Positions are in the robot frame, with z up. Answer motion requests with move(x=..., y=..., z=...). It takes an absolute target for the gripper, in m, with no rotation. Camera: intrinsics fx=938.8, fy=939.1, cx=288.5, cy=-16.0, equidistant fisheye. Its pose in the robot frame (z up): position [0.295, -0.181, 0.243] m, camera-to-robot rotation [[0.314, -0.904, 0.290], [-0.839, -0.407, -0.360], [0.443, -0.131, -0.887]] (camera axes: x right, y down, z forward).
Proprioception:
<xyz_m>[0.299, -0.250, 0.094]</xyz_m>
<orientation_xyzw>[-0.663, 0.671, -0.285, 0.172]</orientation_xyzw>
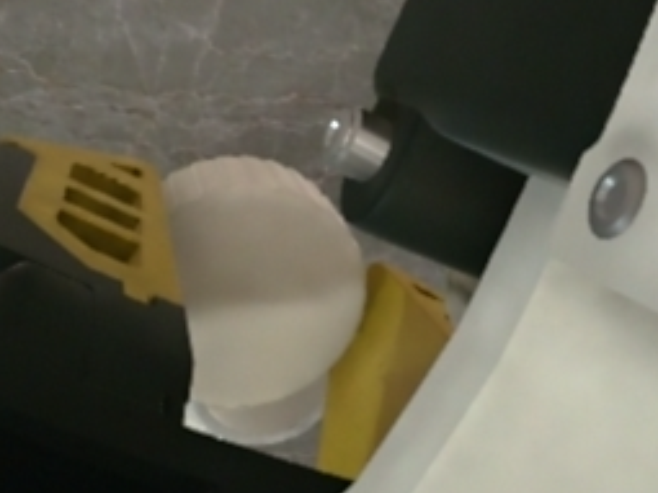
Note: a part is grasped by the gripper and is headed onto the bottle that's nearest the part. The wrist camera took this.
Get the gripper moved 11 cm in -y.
move(x=0.299, y=-0.360, z=0.094)
